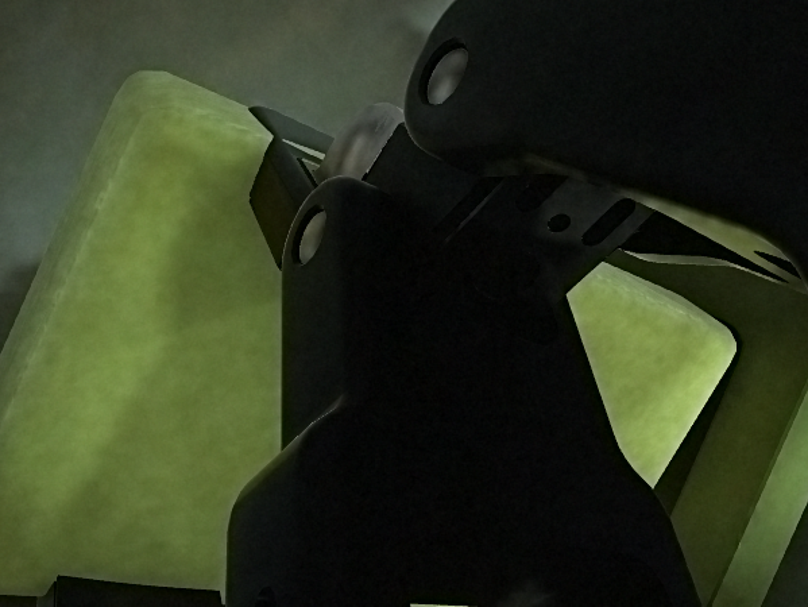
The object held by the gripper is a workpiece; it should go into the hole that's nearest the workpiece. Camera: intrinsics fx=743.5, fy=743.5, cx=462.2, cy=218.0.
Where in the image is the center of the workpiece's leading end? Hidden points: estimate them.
(628, 456)

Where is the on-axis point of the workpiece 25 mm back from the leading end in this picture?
(541, 436)

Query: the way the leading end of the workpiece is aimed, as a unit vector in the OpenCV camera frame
[0.78, 0.32, 0.54]

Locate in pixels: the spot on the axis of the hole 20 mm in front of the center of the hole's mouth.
(569, 456)

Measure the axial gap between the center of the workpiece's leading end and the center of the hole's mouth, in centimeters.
0.47

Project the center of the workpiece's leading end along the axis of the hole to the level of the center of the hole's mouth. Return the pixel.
(642, 457)

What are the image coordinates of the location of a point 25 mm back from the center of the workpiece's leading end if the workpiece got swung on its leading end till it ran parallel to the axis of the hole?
(547, 444)

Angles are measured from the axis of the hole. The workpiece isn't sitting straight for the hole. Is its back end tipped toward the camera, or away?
Away

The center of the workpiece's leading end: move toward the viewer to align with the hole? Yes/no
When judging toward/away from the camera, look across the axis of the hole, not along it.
no

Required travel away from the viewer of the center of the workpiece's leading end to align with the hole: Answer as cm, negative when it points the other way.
0.28

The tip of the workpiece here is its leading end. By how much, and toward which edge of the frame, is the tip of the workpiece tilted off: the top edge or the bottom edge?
3° toward the bottom edge

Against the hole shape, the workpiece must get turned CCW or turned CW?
CCW

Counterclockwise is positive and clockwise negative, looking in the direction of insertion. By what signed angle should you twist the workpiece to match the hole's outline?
+8°
